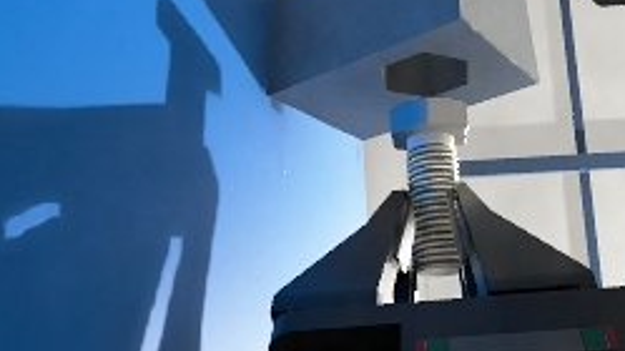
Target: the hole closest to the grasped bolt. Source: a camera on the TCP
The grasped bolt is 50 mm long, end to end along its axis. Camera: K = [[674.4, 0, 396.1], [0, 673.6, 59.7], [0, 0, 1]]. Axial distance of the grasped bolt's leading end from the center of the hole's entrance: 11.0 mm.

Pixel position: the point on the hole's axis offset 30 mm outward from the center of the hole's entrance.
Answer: (432, 163)
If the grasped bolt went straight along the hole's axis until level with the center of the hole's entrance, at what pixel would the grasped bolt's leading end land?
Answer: (425, 79)
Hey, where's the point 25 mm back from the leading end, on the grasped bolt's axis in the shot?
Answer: (433, 186)
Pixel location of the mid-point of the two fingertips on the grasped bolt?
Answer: (433, 209)
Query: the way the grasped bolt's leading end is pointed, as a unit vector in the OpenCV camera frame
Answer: [-0.04, -0.88, 0.47]
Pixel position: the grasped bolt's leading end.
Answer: (428, 110)
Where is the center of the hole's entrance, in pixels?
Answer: (425, 76)
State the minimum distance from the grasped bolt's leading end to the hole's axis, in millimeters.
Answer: 2.6
